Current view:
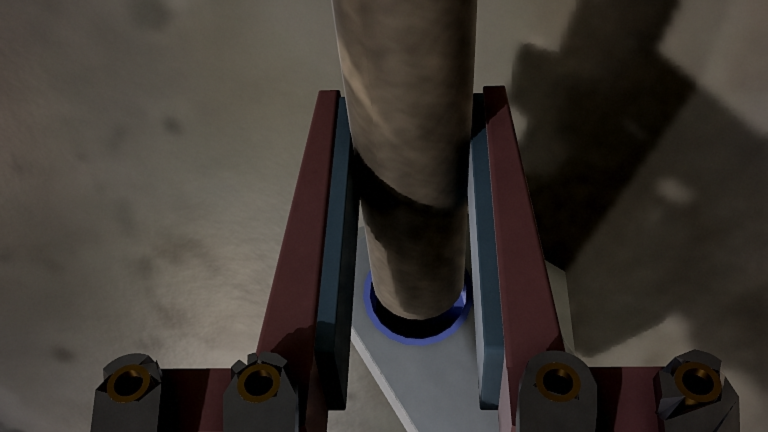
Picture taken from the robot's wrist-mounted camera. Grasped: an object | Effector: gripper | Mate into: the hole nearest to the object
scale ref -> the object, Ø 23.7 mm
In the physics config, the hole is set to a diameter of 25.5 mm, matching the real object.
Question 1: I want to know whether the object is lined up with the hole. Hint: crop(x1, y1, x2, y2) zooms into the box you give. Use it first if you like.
crop(250, 70, 560, 380)
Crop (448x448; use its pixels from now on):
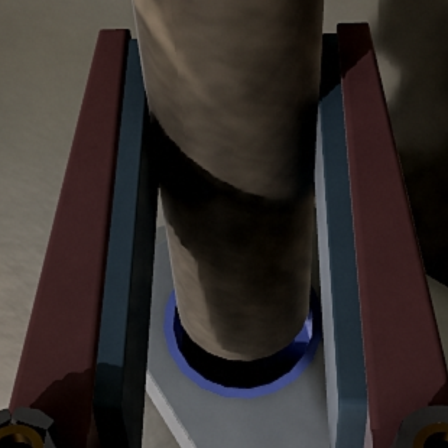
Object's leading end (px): (243, 304)
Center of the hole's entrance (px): (242, 321)
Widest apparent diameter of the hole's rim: 139 px
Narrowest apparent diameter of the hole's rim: 130 px
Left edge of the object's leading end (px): (179, 310)
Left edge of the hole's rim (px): (173, 328)
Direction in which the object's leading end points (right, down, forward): [0.06, 0.52, 0.85]
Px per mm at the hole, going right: 5.4
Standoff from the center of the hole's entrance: 3.8 mm
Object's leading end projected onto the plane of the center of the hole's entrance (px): (244, 312)
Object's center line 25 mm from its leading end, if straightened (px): (237, 249)
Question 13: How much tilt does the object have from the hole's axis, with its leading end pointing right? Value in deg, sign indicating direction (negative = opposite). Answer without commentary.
-1
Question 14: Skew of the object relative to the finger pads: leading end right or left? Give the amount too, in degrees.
0 deg
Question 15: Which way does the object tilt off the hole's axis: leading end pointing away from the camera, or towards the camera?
Towards
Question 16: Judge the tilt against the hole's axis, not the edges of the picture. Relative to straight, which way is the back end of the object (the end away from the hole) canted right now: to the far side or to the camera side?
Far side
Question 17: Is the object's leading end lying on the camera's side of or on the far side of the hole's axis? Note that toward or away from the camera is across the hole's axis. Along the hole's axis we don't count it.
Far side
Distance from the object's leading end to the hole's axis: 1.8 mm
